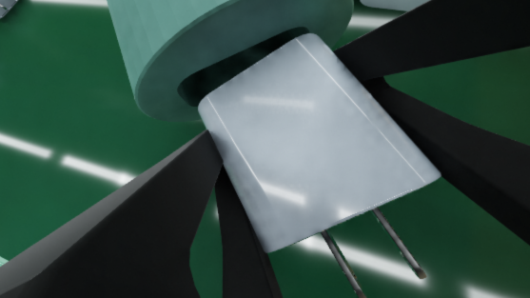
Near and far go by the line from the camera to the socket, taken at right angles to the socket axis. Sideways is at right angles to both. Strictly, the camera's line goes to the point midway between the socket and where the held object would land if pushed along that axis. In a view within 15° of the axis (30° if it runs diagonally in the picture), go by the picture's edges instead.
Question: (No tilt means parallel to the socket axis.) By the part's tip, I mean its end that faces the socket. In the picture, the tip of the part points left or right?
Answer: left
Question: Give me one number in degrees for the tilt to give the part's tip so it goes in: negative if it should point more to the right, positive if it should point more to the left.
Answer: -5°
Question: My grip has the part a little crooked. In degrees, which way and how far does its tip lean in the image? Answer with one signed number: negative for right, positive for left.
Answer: 5°
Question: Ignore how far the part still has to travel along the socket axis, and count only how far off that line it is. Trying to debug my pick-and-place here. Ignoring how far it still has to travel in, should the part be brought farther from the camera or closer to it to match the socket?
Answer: Closer
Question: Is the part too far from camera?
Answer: Yes
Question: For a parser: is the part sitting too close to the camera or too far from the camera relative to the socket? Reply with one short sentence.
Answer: It is too far from the camera.
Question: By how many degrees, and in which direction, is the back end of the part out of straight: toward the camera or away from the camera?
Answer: 4°, toward the camera
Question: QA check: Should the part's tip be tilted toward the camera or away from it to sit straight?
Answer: The tip should be tilted 4° toward the camera.
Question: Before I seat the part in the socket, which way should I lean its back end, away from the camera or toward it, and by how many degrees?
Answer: Away from the camera, by 4 degrees.
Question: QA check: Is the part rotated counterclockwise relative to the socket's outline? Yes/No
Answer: Yes
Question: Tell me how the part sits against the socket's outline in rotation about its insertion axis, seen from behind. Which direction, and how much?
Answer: Counterclockwise, 11 degrees
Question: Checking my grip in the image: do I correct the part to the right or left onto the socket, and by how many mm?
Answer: Left, 3.0 mm
